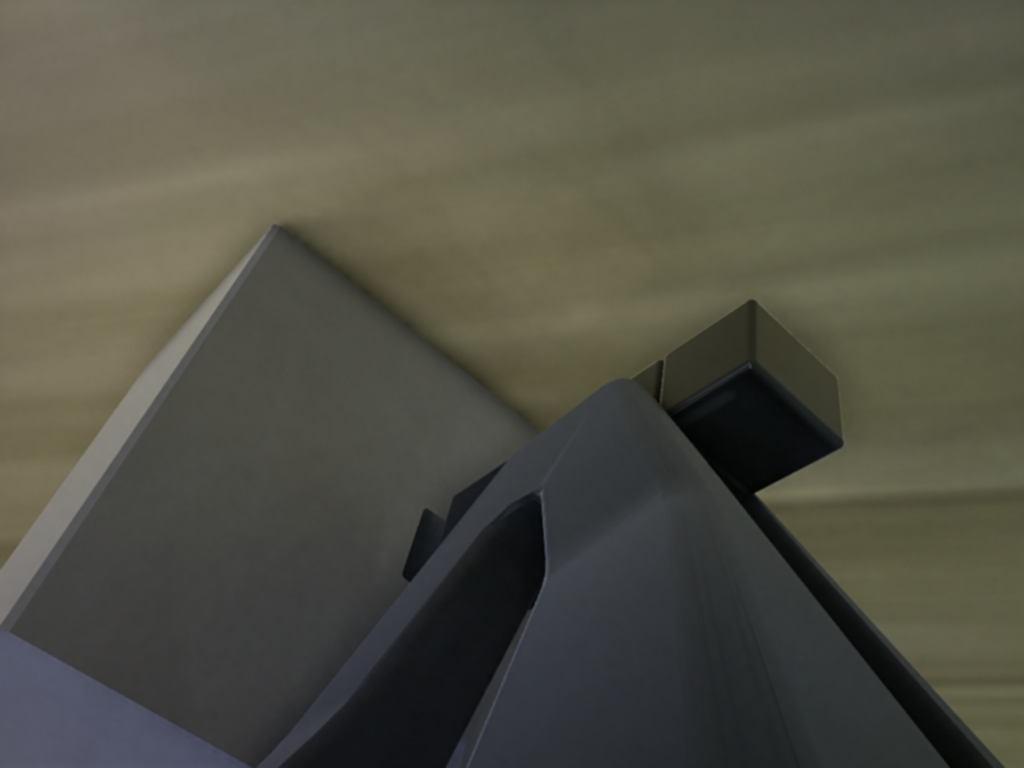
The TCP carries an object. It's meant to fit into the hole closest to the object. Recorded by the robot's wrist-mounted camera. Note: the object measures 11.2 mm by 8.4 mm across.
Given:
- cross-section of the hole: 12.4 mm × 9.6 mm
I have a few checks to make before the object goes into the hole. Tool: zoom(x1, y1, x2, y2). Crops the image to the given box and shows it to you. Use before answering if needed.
zoom(240, 138, 870, 768)
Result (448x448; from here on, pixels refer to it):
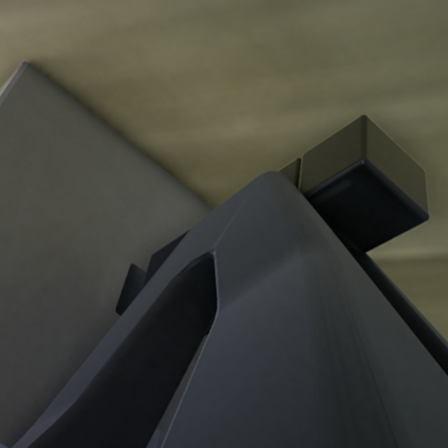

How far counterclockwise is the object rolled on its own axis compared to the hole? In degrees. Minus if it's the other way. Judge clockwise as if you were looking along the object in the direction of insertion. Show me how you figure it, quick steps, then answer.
Across its leading end, its midline runs from [143, 276] to [202, 317]
Matched to the hole, that would run from [143, 276] to [202, 318]
So it's rolled about 0°
Answer: 0

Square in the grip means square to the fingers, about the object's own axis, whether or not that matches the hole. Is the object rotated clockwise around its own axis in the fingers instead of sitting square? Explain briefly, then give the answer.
Across its leading end, its midline runs from [143, 276] to [202, 317]
Square in the fingers, that would run from [144, 273] to [201, 320]
So it's rolled about 5° counterclockwise
Answer: No

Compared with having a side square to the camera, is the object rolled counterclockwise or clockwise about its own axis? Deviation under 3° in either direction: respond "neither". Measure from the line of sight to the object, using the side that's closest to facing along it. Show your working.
Across its leading end, its midline runs from [143, 276] to [202, 317]
Square to the camera, that would run from [154, 263] to [193, 332]
So it's rolled about 34° counterclockwise
Answer: Counterclockwise

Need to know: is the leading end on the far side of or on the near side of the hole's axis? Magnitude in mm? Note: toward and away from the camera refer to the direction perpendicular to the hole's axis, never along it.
2.7 mm to the near side

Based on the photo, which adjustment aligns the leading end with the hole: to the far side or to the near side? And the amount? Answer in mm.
2.7 mm to the far side

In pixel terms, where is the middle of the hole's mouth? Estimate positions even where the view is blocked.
[154, 308]

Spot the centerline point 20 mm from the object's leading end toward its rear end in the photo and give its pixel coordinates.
[275, 237]

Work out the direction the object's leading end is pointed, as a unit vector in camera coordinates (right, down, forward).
[-0.65, 0.48, 0.59]

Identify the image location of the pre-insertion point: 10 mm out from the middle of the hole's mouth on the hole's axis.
[198, 282]

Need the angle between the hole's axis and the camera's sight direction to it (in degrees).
46

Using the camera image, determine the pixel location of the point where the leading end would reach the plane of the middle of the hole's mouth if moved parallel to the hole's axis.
[143, 314]

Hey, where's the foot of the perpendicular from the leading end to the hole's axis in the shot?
[184, 290]

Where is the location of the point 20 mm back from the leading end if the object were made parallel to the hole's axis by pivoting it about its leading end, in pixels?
[275, 237]
